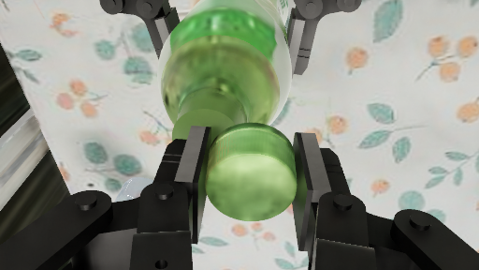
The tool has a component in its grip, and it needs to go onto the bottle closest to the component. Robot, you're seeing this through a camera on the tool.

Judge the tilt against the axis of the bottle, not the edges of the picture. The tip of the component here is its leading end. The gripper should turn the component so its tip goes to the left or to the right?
So the tip goes to the right.

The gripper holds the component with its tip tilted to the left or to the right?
The tip is tilted to the left.
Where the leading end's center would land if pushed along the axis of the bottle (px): (252, 151)
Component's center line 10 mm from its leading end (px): (251, 176)
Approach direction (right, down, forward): [0.09, -0.50, 0.86]
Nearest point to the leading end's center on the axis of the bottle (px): (204, 146)
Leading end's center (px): (251, 158)
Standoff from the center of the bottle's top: 4.6 mm

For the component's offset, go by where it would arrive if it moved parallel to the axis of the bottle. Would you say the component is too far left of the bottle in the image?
No

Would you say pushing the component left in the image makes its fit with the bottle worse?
No
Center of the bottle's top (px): (206, 140)

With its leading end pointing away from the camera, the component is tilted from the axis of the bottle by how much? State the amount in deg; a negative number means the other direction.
-3
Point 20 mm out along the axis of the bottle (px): (196, 172)
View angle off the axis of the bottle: 32°
